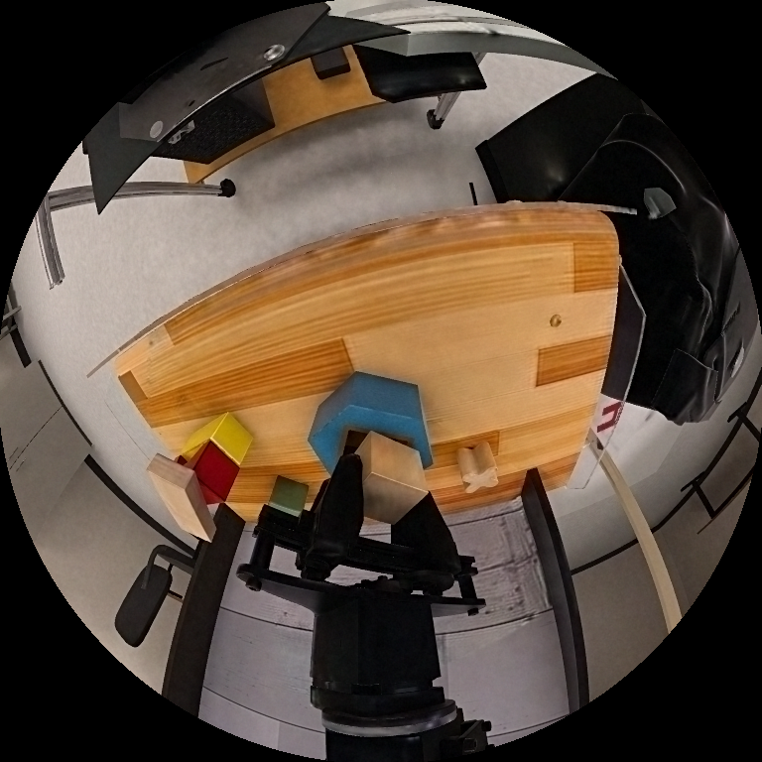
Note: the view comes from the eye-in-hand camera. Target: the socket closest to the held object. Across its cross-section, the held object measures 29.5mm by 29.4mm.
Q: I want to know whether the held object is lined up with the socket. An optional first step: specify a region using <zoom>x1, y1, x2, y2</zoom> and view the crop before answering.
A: <zoom>300, 380, 450, 530</zoom>
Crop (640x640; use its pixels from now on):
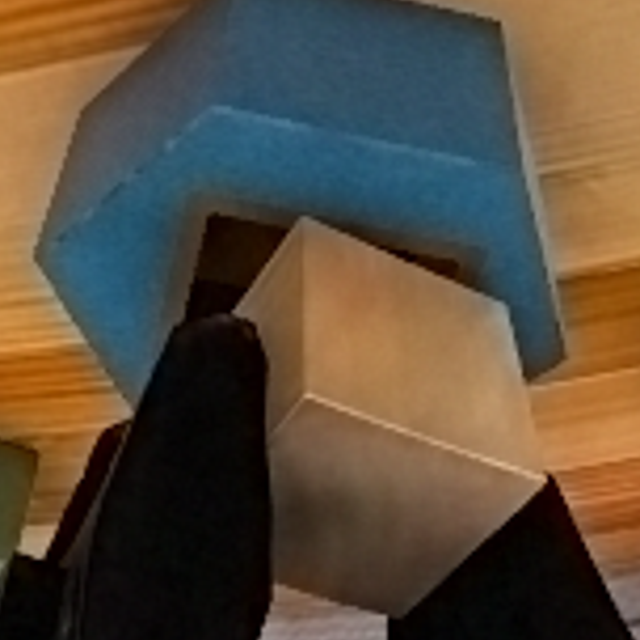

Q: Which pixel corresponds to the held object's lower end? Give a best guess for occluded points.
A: (345, 339)

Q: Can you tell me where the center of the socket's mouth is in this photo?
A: (307, 320)

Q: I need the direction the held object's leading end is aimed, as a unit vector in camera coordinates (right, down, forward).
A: [-0.04, -0.43, 0.90]

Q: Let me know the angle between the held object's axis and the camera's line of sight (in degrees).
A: 43

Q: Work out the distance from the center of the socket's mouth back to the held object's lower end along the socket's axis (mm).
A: 4.6

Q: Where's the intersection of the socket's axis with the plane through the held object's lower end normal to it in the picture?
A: (305, 347)

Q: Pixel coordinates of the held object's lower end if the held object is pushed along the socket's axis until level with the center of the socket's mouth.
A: (346, 312)

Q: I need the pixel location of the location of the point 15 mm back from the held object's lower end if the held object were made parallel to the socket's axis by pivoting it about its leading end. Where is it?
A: (342, 436)

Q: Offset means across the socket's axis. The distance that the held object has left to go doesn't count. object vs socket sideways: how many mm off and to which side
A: 5.0 mm, right

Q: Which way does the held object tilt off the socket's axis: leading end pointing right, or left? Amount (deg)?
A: 3° left

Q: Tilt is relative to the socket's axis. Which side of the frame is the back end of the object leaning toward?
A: Right

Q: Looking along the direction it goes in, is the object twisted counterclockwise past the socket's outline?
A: No.

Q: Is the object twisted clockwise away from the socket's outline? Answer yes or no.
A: Yes

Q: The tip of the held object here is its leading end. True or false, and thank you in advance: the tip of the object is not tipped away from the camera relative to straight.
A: False

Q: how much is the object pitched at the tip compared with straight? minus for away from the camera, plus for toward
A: -8°

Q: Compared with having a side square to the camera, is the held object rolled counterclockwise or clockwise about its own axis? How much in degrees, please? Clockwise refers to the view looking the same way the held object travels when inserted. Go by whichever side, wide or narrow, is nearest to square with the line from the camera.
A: 33° clockwise
